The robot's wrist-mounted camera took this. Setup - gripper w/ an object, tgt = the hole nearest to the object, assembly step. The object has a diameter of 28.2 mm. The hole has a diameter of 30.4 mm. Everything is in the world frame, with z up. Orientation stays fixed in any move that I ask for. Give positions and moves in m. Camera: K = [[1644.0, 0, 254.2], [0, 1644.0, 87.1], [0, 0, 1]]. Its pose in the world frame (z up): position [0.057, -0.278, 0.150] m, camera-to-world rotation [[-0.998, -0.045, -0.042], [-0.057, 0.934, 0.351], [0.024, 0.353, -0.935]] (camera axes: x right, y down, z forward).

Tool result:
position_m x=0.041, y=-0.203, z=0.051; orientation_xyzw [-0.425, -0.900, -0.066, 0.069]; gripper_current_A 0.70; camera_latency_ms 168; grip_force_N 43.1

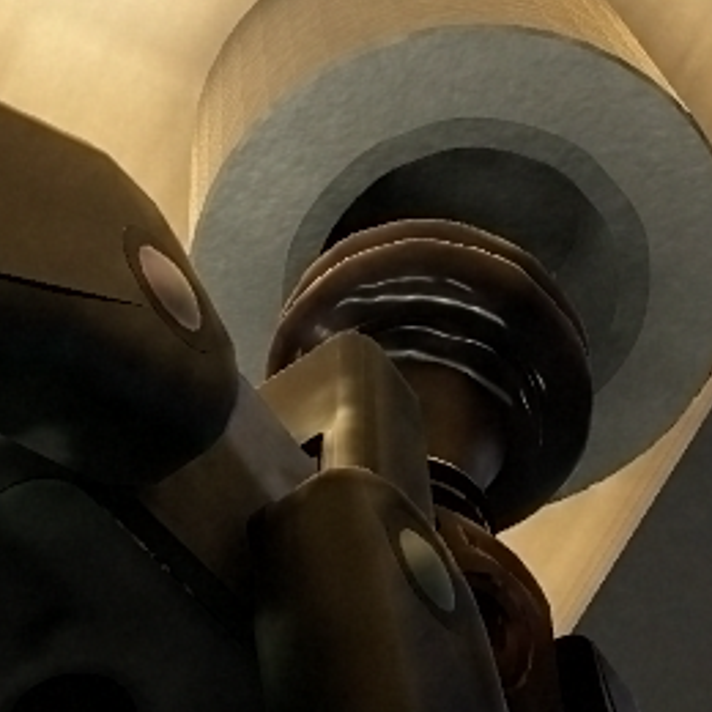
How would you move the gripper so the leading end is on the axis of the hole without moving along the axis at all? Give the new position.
x=0.035, y=-0.202, z=0.051

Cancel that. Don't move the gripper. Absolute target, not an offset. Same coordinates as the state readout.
x=0.041, y=-0.203, z=0.051
